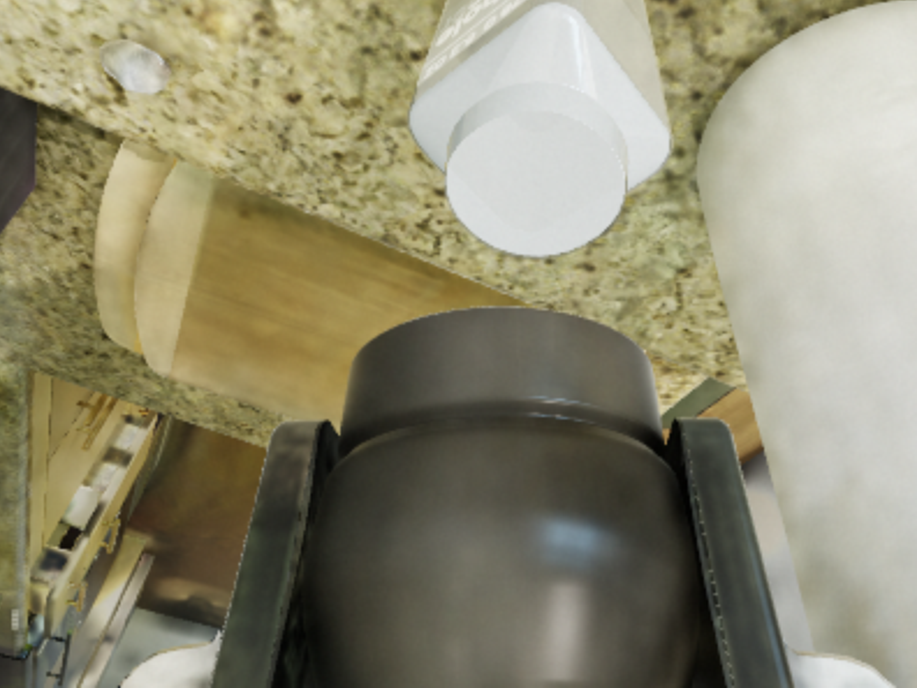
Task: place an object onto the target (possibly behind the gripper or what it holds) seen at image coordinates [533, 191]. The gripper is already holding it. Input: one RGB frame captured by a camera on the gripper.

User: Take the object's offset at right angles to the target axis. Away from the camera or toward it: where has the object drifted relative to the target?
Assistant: Toward it
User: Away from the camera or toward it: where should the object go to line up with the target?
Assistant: Away from it
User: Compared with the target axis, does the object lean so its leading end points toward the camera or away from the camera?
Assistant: toward
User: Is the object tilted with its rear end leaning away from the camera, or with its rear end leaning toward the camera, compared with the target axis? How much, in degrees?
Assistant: 12° away
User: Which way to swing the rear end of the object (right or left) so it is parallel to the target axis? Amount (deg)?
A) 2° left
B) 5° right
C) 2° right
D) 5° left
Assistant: D
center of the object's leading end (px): (500, 381)
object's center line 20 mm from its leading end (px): (502, 513)
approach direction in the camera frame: [0.09, -0.66, 0.75]
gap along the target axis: 58.8 mm
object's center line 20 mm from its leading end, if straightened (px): (489, 501)
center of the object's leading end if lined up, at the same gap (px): (520, 406)
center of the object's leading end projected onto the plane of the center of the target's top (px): (520, 167)
